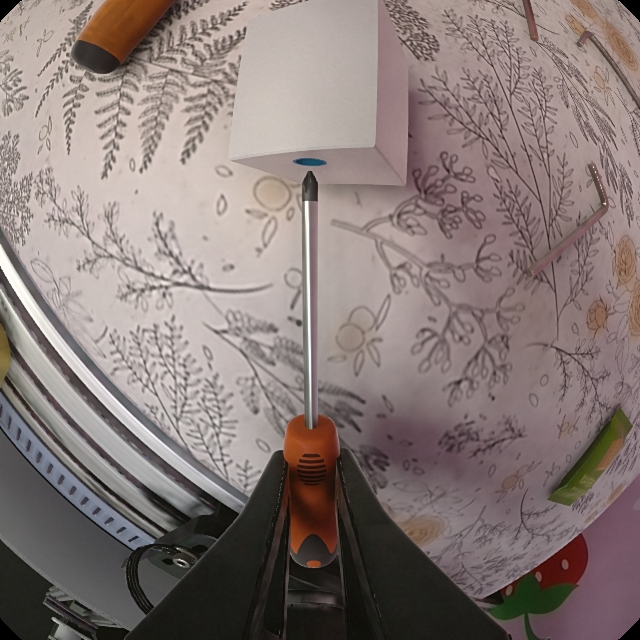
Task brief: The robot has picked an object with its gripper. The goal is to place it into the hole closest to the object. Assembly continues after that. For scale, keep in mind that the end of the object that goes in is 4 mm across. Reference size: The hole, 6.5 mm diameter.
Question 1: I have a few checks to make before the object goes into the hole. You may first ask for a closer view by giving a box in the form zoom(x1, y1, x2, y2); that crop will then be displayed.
zoom(240, 100, 390, 250)
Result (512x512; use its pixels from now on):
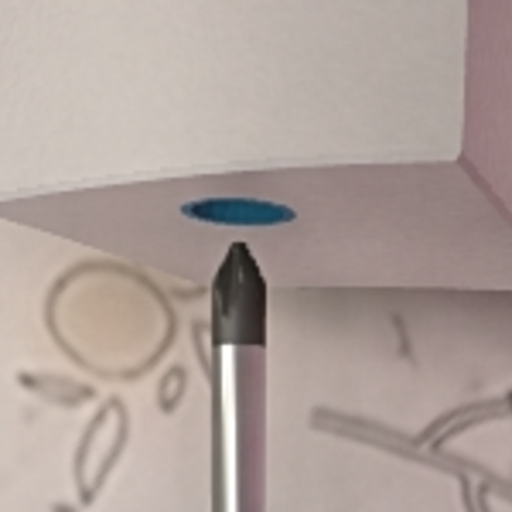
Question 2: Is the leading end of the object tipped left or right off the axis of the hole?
left
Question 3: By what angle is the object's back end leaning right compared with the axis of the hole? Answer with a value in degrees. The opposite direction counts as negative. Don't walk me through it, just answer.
3
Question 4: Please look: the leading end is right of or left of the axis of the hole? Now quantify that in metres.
0.0002 m right
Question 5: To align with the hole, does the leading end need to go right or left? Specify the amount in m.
0.0002 m left
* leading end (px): [239, 242]
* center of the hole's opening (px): [237, 212]
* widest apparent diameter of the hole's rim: 95 px
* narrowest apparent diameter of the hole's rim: 23 px
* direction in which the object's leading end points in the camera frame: [0.01, -0.95, -0.30]
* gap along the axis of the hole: 0.0015 m
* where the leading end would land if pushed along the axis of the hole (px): [240, 223]
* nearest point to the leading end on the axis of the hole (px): [236, 232]
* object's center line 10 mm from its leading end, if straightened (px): [230, 377]
